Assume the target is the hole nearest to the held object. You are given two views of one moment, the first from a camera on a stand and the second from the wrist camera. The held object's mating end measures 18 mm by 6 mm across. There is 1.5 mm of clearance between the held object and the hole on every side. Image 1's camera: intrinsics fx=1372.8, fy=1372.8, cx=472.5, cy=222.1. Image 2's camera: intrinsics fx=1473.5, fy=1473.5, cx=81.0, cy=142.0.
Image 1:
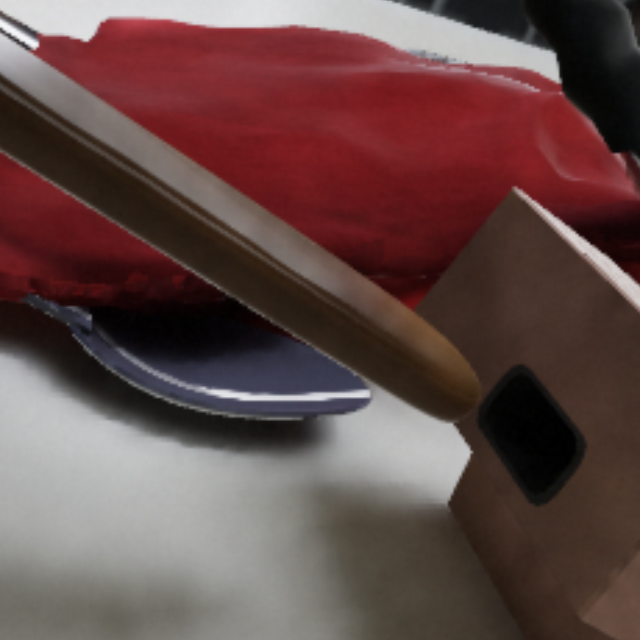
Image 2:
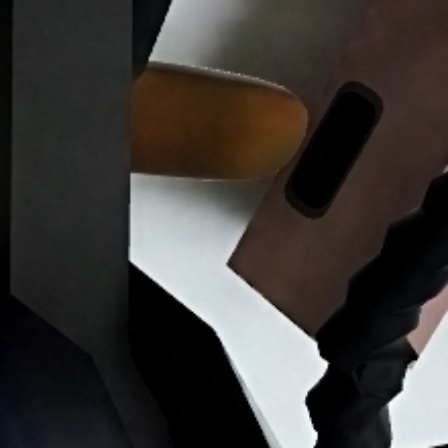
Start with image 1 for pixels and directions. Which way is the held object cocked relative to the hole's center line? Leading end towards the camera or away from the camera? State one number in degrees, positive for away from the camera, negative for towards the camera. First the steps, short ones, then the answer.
If it were straight, the held object would be seen about 57° from end-on
It's seen about 52° from end-on
Its back end leans 57 - 52 = 5° towards the camera, so its leading end points away from the camera
Final answer: +5
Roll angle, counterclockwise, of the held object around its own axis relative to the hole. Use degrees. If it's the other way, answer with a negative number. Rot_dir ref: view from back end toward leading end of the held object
-5
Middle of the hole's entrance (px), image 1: (528, 431)
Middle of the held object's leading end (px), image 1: (466, 393)
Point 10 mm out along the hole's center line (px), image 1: (473, 395)
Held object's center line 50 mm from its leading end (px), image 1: (148, 180)
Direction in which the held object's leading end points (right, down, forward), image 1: [0.66, 0.51, 0.55]
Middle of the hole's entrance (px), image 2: (332, 150)
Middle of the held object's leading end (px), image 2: (292, 138)
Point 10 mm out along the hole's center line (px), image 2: (297, 139)
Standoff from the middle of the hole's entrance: 11.1 mm
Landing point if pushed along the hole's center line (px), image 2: (331, 150)
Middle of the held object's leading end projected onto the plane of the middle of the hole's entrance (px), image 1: (527, 433)
